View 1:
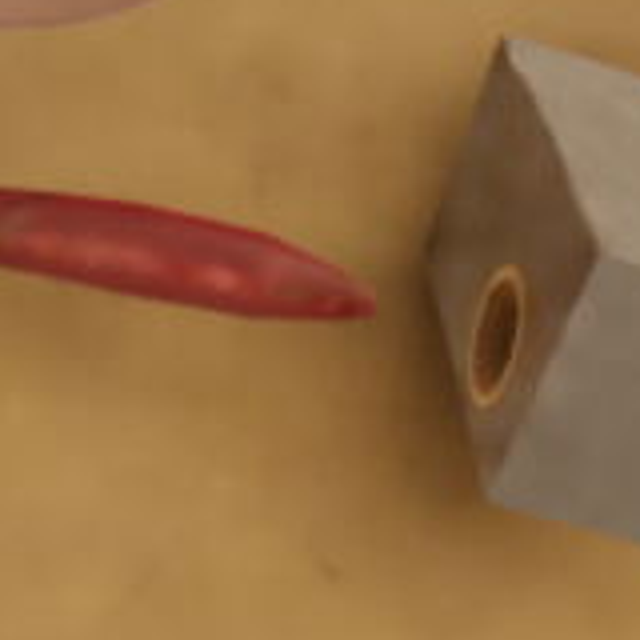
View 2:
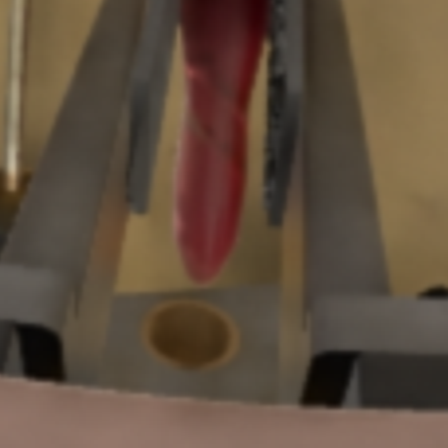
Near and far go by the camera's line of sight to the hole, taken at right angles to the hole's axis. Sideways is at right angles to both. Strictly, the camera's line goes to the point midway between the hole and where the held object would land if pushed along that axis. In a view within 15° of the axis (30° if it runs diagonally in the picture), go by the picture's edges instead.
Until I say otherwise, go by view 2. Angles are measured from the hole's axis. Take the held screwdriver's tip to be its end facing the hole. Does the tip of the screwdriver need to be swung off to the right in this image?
No.
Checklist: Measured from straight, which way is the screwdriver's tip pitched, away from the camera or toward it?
The tip is pitched 10° away from the camera.
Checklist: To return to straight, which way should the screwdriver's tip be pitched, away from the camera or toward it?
The tip should be pitched 10° toward the camera.
